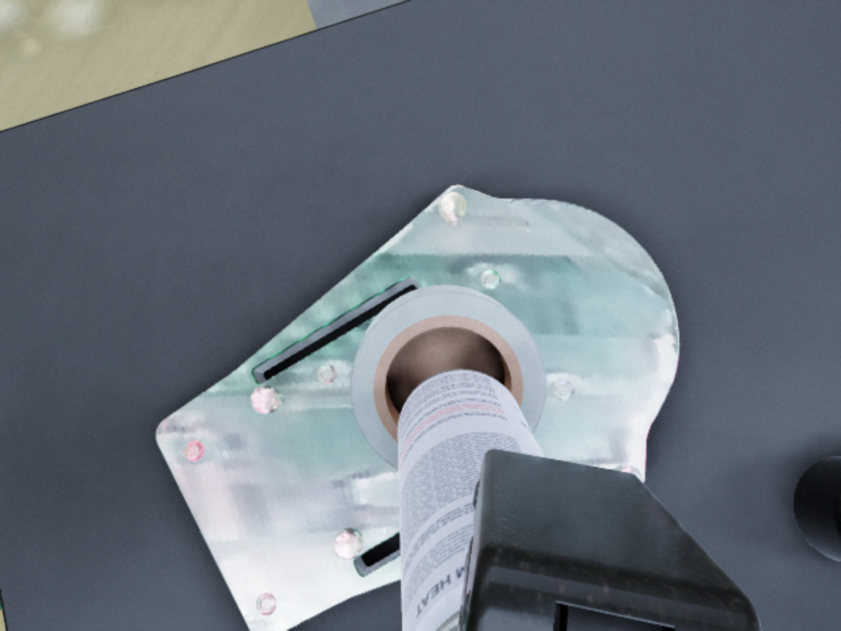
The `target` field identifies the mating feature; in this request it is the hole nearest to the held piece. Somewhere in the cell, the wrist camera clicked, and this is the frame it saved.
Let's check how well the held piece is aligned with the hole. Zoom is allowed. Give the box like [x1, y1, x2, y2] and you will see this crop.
[350, 270, 640, 560]
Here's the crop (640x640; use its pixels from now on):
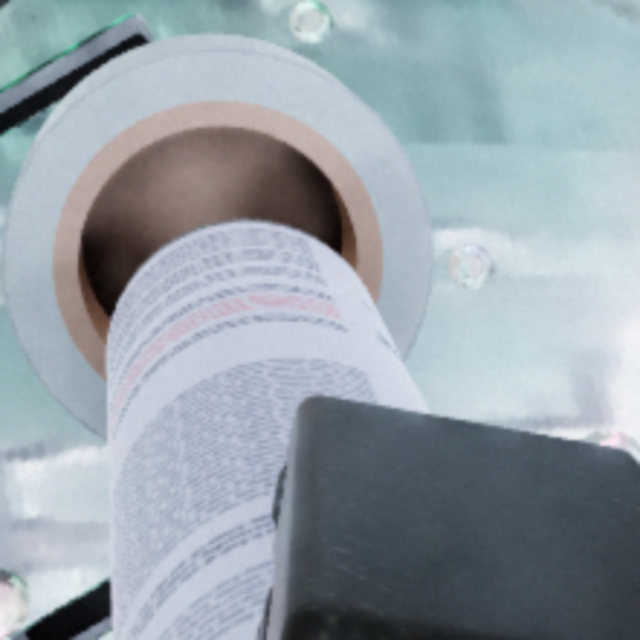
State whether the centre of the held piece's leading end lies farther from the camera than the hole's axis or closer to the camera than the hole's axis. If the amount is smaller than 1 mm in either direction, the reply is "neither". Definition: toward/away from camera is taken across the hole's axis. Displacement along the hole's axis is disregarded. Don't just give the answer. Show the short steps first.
Leading end at (241, 343), hole at (218, 264)
Gap along the axis ≈ 3.4 mm
Pushed straight in, it lands at (240, 338)
Its miss has a component of 77.3 px farther from the camera
Scale that way ≈ 4.92 px/mm
Offset = 77.3 / 4.92 = 15.7 mm
Answer: farther
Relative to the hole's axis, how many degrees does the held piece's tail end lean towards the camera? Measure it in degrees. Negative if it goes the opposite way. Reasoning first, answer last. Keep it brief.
If it were straight, the held piece would be seen about 18° from end-on
It's seen about 24° from end-on
Its tail end leans 24 - 18 = 6° farther from the camera, so its leading end points closer to the camera
Answer: -6
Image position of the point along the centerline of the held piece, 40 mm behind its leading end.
(265, 441)
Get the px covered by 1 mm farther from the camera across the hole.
5.0
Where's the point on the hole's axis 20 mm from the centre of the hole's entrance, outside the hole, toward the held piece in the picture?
(225, 292)
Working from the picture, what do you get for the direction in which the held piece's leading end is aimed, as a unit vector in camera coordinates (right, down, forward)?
[-0.04, -0.24, 0.97]
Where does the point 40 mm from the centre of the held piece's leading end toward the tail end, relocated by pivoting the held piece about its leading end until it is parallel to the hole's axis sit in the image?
(260, 417)
